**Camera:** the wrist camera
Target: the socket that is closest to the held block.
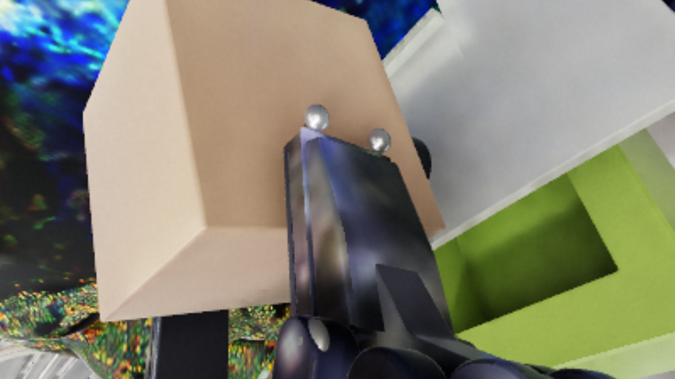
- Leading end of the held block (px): [328, 172]
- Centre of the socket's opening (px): [486, 226]
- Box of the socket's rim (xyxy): [403, 107, 619, 338]
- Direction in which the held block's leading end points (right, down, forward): [0.83, 0.03, 0.56]
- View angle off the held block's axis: 48°
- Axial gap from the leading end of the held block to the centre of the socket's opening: 71.1 mm
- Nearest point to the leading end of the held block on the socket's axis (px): [329, 172]
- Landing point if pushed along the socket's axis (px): [485, 226]
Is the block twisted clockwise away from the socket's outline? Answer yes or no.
Yes
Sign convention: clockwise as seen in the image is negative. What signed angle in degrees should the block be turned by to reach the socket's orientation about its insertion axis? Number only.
5
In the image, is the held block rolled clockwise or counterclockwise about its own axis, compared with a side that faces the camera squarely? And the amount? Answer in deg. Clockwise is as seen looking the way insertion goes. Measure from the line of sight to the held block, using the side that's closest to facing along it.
32° counterclockwise
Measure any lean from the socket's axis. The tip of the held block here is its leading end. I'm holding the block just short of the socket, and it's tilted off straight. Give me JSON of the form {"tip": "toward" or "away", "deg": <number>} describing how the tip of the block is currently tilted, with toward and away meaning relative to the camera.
{"tip": "away", "deg": 8}
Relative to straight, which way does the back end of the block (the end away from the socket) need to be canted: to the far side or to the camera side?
Far side
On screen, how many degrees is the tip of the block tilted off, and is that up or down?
10°, up
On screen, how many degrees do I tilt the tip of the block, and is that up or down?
10°, down
